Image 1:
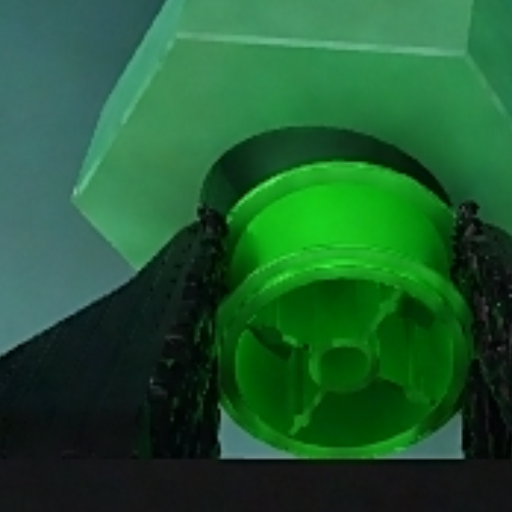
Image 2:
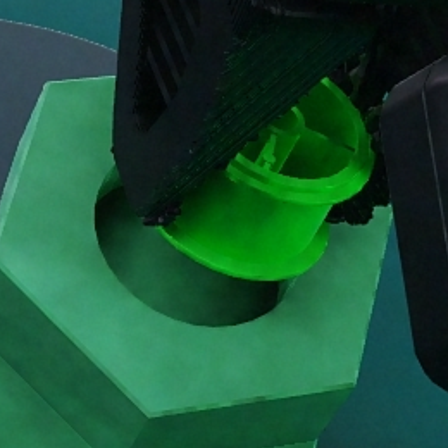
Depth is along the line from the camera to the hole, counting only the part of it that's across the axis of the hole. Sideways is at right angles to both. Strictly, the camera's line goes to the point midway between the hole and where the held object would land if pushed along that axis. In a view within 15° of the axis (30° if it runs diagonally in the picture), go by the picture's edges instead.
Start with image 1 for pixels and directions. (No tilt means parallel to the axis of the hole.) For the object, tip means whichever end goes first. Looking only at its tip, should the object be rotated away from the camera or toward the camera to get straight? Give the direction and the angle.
Toward the camera, 12°
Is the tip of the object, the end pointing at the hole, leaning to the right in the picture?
No
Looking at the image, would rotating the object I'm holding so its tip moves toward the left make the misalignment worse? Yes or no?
Yes
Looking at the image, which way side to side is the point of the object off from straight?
Left
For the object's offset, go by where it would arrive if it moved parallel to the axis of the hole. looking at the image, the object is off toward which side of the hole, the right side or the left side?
the right side
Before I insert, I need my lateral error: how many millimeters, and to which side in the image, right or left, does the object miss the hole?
2.6 mm, right
